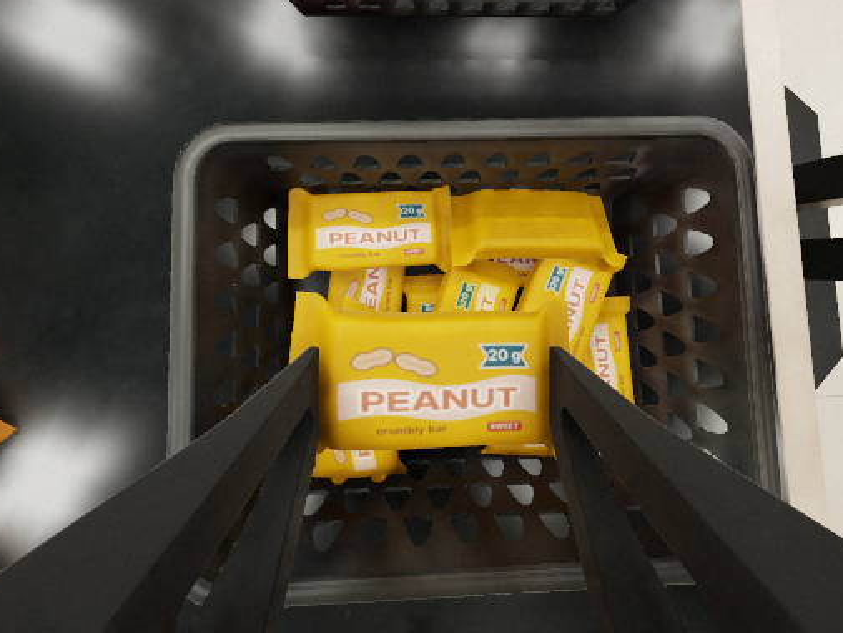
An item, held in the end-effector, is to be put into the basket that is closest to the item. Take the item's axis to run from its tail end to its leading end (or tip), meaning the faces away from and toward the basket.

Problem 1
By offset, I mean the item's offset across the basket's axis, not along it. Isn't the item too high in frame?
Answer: No
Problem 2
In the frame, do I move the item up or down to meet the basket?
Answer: up
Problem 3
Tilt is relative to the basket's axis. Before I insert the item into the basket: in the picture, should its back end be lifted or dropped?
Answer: Lifted
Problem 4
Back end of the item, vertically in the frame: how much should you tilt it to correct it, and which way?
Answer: 7°, up
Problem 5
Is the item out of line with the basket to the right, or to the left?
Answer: left
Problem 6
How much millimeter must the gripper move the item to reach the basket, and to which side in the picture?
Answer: 15.4 mm to the right
